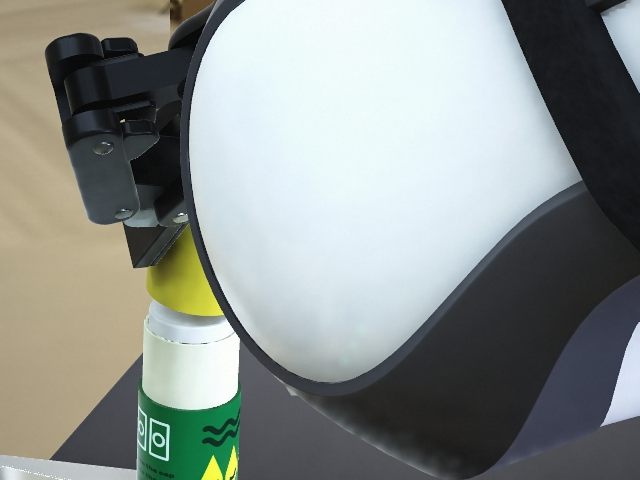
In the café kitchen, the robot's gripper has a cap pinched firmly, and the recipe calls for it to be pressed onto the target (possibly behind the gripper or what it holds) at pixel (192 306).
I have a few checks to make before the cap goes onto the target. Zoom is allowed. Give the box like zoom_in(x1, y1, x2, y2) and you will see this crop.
zoom_in(140, 220, 300, 380)
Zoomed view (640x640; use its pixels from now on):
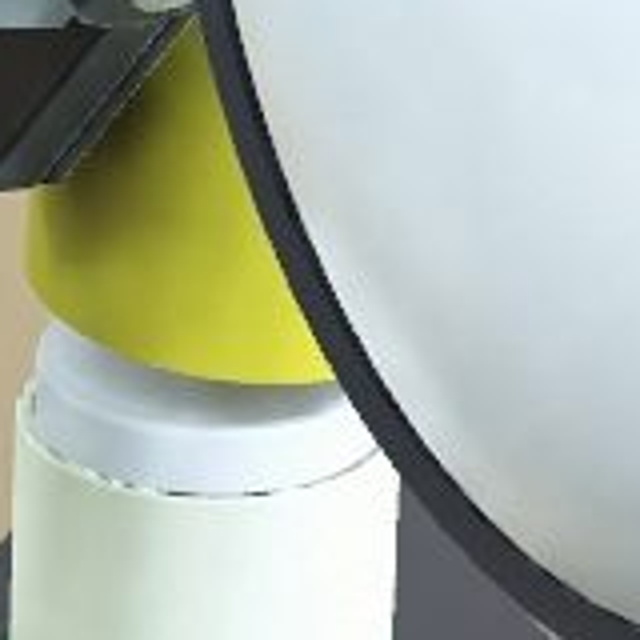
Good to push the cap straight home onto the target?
No. Tilt the cap's upper end 3° to the left and 3° away from the viewer, pivoting on its lower end. Move the cap 2.1 mm to the left and 1.9 mm toward the viewer. Then guide it straight on.
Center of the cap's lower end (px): x=243, y=274
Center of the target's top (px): x=211, y=347
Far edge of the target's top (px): x=214, y=269
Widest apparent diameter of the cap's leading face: 441 px
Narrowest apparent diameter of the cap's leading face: 216 px
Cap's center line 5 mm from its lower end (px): x=249, y=212
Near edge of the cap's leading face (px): x=239, y=385
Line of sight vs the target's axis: 63°
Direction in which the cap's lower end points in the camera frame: [-0.11, 0.88, 0.47]
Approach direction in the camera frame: [-0.05, 0.90, 0.43]
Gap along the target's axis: 4.9 mm
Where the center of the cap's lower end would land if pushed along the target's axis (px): x=241, y=336
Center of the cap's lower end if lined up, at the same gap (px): x=213, y=285
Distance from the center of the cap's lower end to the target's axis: 2.8 mm
